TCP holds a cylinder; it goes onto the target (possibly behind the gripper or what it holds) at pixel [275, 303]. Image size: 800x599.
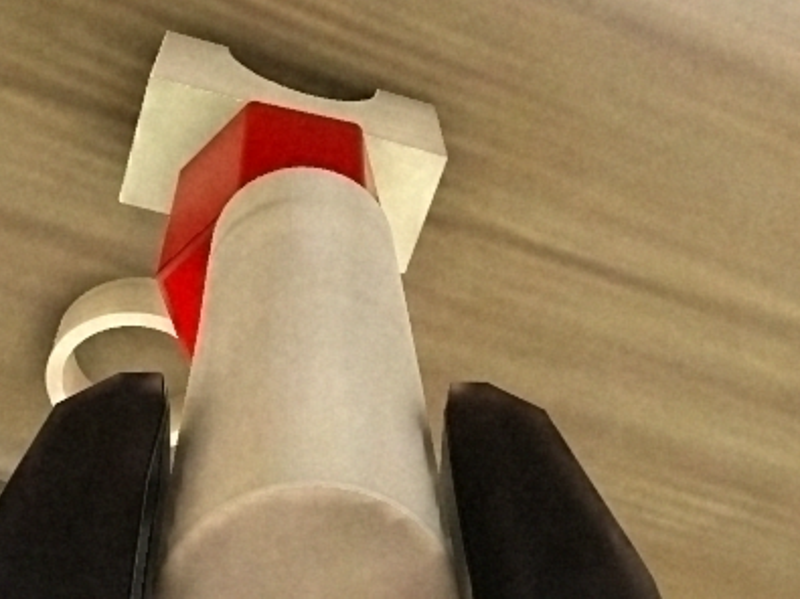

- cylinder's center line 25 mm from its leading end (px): x=302, y=316
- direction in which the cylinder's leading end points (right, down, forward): [-0.07, -0.28, 0.96]
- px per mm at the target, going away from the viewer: 4.9
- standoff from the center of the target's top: 4.8 mm
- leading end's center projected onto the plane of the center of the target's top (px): x=303, y=233

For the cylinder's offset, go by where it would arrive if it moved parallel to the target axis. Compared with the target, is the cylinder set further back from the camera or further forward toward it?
Further forward

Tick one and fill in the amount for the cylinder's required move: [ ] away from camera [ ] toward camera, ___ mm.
Away from camera, 13.9 mm

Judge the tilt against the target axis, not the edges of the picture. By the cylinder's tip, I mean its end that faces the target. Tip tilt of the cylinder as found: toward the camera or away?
As found, the tip is tilted 9° away from the camera.

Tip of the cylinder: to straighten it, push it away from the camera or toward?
Toward

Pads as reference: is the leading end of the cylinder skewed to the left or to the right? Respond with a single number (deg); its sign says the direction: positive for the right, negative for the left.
1
